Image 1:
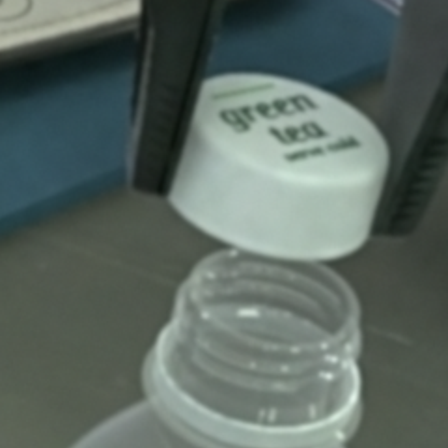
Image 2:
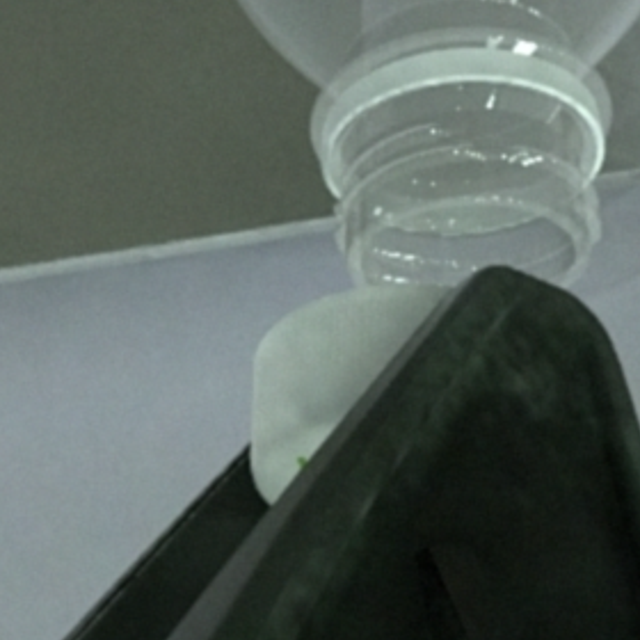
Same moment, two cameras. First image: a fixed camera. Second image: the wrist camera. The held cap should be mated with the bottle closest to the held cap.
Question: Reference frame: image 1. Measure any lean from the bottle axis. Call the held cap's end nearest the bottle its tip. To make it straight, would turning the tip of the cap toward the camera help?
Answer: No

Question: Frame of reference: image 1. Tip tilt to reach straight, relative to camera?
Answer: 5° away from the camera.

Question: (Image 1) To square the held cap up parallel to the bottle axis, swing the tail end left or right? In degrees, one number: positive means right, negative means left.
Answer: -4

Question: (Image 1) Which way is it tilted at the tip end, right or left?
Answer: left

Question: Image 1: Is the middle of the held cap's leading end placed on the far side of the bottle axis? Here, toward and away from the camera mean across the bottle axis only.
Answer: Yes

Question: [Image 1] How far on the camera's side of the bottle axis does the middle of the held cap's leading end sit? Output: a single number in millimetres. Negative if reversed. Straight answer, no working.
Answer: -4

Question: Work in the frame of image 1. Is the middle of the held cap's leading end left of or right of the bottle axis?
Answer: Left

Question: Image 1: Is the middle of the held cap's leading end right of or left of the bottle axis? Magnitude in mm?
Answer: Left, 4 mm
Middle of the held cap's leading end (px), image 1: [264, 201]
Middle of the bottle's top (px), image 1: [274, 296]
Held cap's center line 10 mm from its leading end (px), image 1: [283, 140]
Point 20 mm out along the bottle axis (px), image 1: [302, 179]
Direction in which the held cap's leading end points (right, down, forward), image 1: [-0.25, 0.78, 0.57]
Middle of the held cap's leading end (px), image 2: [408, 371]
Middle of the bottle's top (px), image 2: [466, 263]
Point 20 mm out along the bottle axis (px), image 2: [477, 445]
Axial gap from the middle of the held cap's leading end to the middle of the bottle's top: 12 mm
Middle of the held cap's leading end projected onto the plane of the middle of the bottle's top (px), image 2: [405, 263]
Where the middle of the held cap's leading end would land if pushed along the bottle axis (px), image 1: [248, 272]
